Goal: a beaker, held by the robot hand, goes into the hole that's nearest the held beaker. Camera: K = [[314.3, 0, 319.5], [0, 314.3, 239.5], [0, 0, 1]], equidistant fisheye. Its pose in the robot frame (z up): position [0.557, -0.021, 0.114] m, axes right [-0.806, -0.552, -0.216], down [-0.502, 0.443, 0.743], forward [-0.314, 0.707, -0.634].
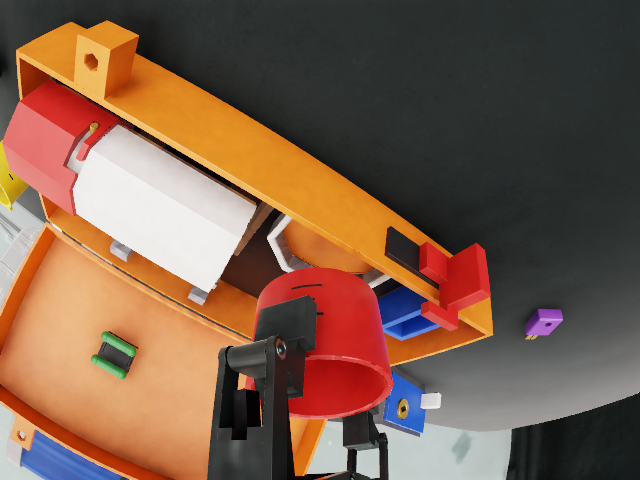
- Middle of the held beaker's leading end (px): (317, 311)
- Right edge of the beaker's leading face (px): (375, 316)
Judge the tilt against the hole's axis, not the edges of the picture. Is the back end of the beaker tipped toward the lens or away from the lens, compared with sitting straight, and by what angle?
Toward the lens, 15°
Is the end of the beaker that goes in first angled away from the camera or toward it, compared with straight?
away
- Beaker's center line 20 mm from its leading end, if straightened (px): (307, 351)
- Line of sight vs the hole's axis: 53 deg
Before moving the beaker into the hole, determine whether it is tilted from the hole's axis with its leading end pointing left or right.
Left
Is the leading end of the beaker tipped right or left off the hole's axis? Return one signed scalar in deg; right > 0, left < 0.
-12
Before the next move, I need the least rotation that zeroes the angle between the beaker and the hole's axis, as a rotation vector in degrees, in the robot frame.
[-18, 4, 0]
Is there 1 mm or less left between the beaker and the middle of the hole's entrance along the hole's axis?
No
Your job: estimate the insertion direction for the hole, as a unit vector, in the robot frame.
[0.00, 0.00, -1.00]
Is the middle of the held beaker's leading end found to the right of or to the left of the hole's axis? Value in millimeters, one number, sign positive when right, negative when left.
-0.4
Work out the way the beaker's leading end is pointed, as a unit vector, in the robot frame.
[0.06, 0.32, -0.95]
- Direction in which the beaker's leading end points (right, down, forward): [-0.02, -0.59, 0.80]
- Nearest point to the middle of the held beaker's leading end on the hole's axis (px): (318, 311)
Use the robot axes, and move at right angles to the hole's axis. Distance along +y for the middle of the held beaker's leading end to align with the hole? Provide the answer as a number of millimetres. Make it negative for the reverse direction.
-0.4
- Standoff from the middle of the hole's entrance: 32.7 mm
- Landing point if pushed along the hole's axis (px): (331, 257)
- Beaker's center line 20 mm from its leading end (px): (318, 347)
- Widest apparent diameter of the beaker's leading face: 121 px
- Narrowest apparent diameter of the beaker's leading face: 79 px
